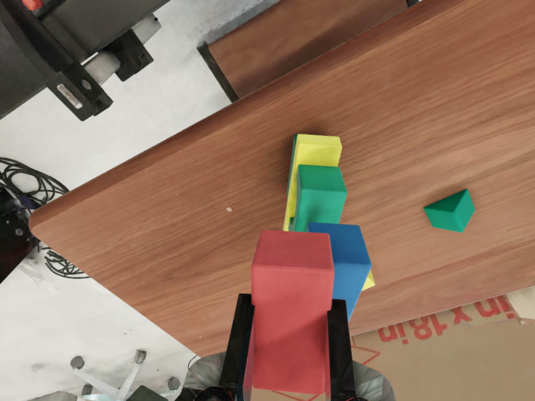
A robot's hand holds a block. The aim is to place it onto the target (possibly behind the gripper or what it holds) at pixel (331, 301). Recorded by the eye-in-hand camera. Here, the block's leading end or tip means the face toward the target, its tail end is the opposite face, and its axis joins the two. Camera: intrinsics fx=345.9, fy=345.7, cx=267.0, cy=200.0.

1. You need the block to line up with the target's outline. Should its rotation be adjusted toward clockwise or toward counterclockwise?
It should be adjusted toward clockwise.

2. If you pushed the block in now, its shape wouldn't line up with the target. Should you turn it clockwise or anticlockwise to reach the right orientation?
Turn it clockwise.

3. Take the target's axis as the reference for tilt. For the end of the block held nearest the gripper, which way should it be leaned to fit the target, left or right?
right

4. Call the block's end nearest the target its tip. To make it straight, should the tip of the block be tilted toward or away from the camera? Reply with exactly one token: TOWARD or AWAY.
TOWARD

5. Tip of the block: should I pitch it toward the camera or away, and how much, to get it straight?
Toward, 18°

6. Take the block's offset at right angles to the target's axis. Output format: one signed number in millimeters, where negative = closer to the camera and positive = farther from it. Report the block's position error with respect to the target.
-29.7

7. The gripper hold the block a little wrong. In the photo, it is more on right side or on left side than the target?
Left side
